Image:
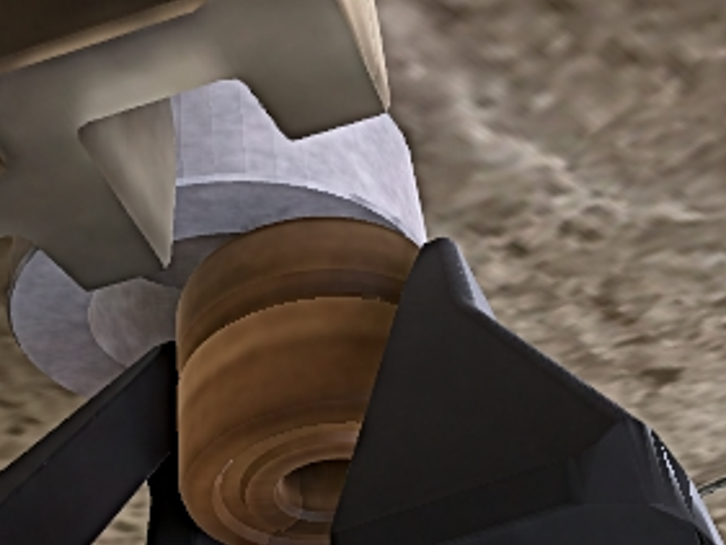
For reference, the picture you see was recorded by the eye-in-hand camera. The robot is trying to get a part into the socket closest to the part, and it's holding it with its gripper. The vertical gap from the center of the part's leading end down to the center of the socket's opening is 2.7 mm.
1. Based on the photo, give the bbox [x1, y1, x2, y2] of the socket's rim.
[88, 232, 357, 384]
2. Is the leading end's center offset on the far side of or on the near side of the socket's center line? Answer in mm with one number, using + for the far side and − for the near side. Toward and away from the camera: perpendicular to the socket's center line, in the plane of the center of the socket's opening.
-5.3
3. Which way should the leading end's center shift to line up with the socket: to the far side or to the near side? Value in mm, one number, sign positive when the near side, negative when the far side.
-5.3
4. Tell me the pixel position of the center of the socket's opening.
(224, 314)
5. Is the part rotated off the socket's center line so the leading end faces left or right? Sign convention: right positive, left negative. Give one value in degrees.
+0.2
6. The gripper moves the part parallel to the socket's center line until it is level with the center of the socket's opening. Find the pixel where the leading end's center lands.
(309, 283)
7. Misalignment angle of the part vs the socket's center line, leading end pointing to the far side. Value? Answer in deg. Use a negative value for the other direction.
+4.7
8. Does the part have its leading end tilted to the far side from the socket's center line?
yes
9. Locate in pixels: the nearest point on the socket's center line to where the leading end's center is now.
(225, 332)
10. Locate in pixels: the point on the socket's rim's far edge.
(233, 383)
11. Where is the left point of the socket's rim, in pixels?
(89, 327)
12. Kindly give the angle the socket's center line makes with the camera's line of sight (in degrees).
56.6
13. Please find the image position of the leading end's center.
(311, 301)
